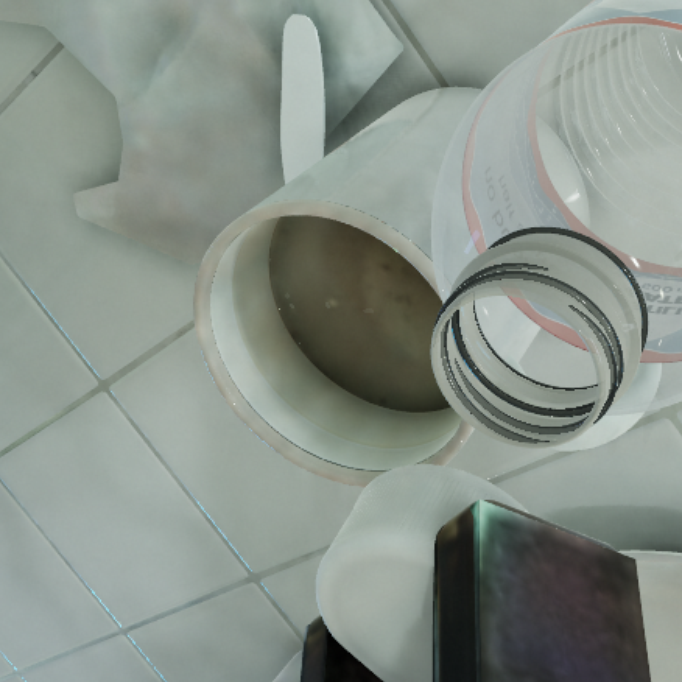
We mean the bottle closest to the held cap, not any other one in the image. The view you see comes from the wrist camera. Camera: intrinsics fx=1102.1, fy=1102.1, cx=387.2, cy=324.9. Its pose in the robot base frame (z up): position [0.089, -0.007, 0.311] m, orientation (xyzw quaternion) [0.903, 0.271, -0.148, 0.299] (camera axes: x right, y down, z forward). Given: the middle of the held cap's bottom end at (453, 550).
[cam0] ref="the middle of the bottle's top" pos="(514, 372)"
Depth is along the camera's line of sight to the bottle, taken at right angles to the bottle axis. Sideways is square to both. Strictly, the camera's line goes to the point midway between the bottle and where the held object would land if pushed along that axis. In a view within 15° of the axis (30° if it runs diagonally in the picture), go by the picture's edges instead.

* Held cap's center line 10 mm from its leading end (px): (422, 609)
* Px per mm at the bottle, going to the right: 7.8
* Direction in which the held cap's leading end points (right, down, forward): [0.39, -0.51, 0.77]
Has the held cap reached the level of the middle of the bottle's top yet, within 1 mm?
No
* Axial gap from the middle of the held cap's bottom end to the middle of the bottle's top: 21.6 mm
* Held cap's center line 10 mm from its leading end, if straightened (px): (419, 605)
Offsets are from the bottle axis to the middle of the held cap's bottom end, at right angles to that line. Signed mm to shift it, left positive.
5.7 mm
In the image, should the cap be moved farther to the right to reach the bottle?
No
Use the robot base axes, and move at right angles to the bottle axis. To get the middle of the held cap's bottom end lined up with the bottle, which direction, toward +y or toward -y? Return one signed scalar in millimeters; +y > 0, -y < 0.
+10.7
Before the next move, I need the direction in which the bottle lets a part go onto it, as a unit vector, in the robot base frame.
[0.00, 0.00, -1.00]
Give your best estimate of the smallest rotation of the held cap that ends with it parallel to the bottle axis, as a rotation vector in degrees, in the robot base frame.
[-1, -3, 0]
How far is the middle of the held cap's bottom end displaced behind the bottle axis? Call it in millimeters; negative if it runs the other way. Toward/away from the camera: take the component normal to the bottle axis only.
+11.0
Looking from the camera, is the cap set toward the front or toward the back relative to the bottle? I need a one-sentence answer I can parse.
It is set toward the back.
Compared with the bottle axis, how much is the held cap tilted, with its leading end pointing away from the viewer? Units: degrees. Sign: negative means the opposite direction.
-1
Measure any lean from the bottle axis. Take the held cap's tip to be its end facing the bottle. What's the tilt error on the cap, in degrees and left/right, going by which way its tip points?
3° left
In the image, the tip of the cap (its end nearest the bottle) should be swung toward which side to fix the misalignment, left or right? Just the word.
right
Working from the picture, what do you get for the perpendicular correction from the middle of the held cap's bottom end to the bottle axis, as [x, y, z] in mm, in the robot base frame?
[-6.3, 10.7, 0.0]
